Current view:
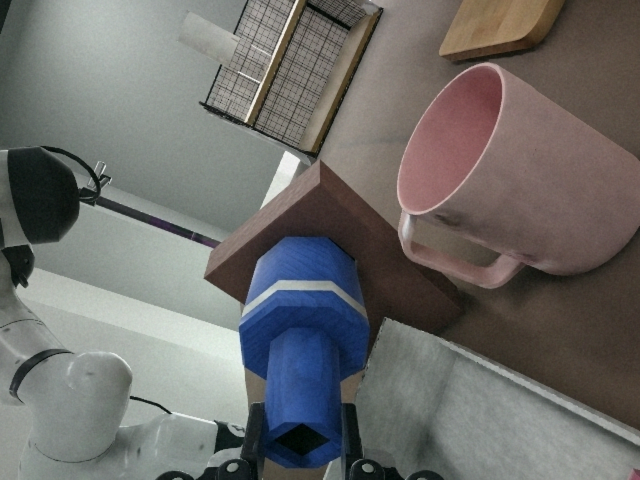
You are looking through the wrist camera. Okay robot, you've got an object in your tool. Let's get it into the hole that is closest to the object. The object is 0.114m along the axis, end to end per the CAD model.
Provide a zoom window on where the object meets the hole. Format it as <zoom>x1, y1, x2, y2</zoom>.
<zoom>110, 140, 450, 480</zoom>
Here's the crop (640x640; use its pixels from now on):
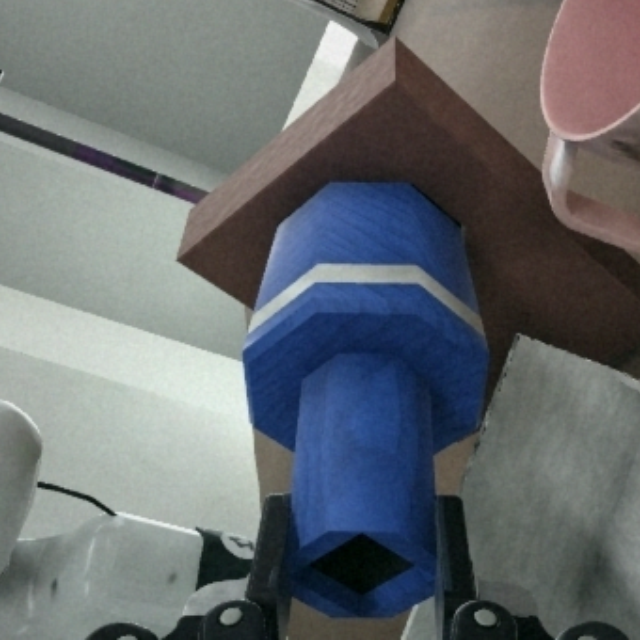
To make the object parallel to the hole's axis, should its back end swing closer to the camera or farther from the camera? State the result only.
Farther
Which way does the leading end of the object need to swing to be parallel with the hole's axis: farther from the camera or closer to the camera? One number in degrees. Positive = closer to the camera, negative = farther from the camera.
5
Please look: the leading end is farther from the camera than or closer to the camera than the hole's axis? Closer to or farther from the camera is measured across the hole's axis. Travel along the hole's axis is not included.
Closer
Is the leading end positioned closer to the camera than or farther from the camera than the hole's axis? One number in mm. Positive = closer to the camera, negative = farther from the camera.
3
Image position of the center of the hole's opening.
(370, 255)
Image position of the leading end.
(369, 255)
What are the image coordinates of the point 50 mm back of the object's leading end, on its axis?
(366, 365)
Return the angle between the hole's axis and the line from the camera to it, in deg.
43°
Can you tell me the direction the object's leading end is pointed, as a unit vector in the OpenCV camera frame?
[-0.01, -0.56, 0.83]
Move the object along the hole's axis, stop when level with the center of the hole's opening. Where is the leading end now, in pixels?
(369, 248)
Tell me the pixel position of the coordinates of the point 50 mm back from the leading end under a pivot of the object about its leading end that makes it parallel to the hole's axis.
(365, 375)
